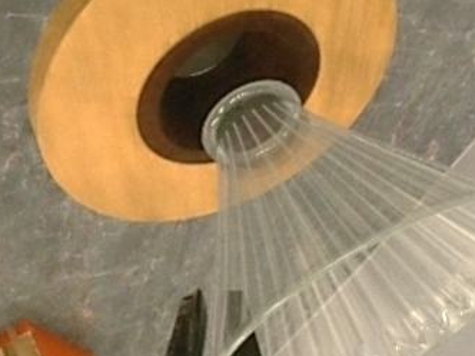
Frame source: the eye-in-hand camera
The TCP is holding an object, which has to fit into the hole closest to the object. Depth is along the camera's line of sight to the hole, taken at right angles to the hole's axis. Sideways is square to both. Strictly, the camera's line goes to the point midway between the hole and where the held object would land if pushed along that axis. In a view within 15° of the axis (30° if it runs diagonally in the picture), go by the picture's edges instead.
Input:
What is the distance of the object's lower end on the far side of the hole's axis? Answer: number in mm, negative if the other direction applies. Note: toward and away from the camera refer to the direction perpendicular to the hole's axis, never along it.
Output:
11
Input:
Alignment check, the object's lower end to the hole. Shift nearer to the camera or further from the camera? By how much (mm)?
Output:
nearer, 11 mm
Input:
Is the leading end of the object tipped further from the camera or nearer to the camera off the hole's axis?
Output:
further
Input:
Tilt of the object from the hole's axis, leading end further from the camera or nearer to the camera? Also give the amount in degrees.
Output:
further, 3°
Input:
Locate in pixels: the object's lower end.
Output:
x=250, y=121
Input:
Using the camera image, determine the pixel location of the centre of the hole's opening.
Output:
x=232, y=94
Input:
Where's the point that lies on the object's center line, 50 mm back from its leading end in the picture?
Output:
x=327, y=241
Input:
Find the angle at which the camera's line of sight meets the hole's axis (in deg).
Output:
50°
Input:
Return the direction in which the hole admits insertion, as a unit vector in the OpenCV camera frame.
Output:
[-0.38, -0.78, 0.49]
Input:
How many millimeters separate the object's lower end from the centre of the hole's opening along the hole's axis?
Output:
4 mm
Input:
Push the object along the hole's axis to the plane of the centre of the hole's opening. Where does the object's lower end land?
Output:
x=244, y=112
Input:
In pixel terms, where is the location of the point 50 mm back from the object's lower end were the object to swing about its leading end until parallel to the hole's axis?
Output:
x=328, y=245
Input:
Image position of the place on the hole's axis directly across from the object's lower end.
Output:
x=238, y=103
